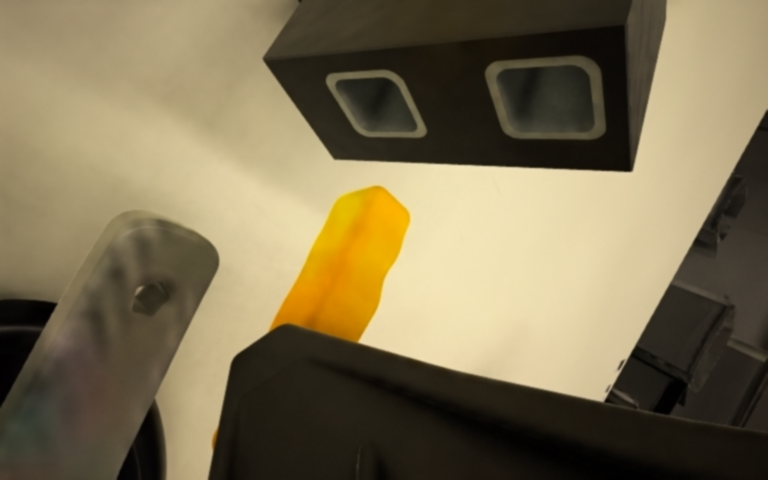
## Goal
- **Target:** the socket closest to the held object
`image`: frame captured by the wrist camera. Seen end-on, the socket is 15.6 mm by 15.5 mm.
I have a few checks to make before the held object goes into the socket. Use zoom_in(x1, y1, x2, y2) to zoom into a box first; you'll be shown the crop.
zoom_in(230, 30, 620, 420)
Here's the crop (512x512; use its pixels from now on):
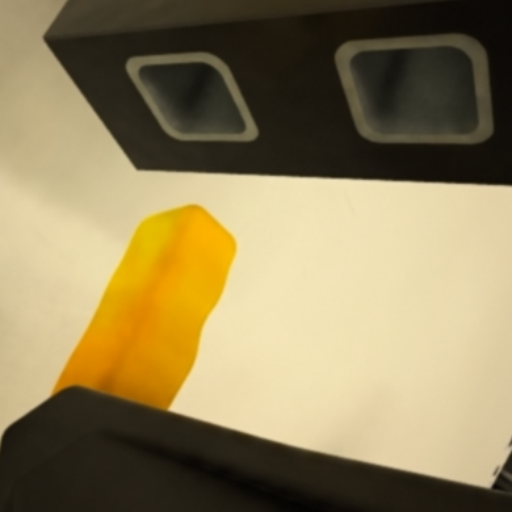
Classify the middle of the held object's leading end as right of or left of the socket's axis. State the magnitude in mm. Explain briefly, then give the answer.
Leading end at (197, 222), socket at (192, 100)
Gap along the axis ≈ 20.1 mm
Pushed straight in, it lands at (243, 123)
Its miss has a component of 56.2 px right
Scale that way ≈ 6.17 px/mm
Offset = 56.2 / 6.17 = 9.1 mm
Answer: 9.1 mm right
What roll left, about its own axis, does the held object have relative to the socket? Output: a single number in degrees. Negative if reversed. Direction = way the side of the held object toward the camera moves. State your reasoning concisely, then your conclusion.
Across its leading end, its midline runs from (173, 201) to (219, 242)
Matched to the socket, that would run from (182, 201) to (210, 242)
So it's rolled about 21° left
Answer: 21
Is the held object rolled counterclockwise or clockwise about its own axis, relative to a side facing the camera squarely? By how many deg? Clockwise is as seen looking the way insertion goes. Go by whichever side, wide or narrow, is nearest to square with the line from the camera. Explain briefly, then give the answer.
Across its leading end, its midline runs from (173, 201) to (219, 242)
Square to the camera, that would run from (165, 207) to (228, 237)
So it's rolled about 31° clockwise
Answer: 31° clockwise
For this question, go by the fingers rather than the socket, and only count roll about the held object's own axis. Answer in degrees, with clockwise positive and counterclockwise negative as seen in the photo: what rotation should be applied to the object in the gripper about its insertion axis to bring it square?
+8°
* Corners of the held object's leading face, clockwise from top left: (150, 207), (198, 195), (245, 238), (196, 246)
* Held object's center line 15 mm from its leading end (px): (156, 307)
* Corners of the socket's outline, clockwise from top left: (132, 65), (214, 60), (250, 134), (173, 133)
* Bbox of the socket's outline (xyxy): [132, 60, 250, 134]
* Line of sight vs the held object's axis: 62°
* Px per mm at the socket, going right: 6.2
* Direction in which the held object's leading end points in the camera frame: [0.38, -0.83, 0.41]
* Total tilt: 0°
